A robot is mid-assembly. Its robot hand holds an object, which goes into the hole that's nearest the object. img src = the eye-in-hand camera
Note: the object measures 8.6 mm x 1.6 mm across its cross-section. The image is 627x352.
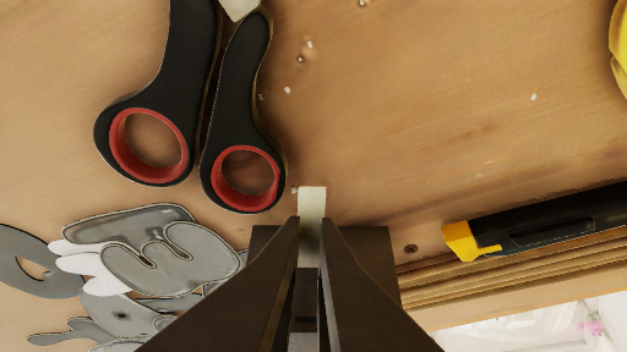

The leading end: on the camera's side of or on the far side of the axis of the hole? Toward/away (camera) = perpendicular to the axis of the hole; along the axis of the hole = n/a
far side
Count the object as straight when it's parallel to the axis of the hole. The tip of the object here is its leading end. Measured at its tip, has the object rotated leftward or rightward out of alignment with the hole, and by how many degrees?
Leftward, 5°
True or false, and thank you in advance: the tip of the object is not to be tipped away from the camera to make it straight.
False
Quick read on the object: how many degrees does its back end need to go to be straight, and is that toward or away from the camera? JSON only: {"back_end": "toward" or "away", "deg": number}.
{"back_end": "toward", "deg": 15}
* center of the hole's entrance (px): (307, 319)
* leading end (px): (308, 266)
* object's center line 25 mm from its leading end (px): (311, 201)
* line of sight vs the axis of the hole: 27 degrees
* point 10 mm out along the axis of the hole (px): (306, 305)
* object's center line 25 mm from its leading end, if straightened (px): (305, 214)
